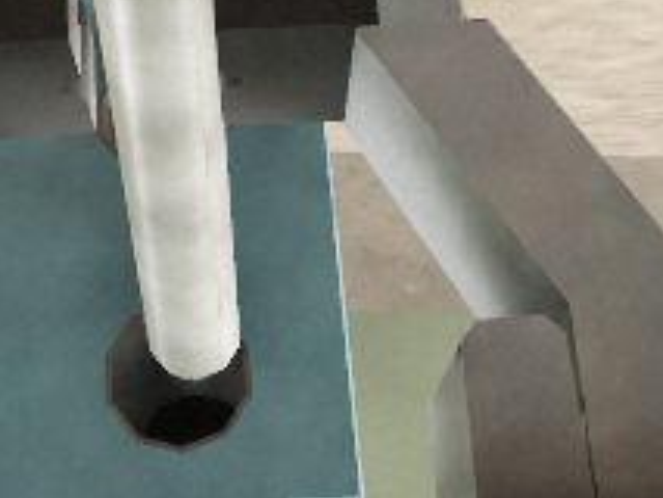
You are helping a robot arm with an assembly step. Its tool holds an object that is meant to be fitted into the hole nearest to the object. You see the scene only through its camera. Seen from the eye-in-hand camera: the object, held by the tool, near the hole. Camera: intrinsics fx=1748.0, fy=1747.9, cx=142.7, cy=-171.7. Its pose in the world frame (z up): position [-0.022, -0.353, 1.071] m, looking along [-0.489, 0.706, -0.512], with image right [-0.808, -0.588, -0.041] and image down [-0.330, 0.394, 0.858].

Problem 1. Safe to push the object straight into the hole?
No. Tilt the object's back end 10 degrees down in the image, pivoting on its leading end. Shift the object 2.6 mm left. Then slide it straight in.

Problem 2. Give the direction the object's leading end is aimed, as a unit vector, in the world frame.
[-0.64, 0.75, 0.18]

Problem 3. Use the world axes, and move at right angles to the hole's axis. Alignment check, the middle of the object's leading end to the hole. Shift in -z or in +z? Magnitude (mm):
+z, 0.1 mm

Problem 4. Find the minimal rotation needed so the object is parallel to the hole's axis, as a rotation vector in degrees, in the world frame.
[-8, -7, 0]

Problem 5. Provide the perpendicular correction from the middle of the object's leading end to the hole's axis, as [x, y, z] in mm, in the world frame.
[2.0, 1.7, 0.1]
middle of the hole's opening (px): (177, 375)
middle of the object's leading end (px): (194, 334)
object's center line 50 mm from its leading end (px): (160, 40)
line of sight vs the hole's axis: 14 degrees
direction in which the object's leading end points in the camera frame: [0.07, 0.66, 0.75]
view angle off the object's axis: 25 degrees

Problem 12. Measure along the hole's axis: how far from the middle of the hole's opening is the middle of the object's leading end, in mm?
Unclear when looking along the axis: probably 13 to 34 mm. A side view would settle it.
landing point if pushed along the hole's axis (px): (202, 375)
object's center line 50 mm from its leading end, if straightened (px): (157, 148)
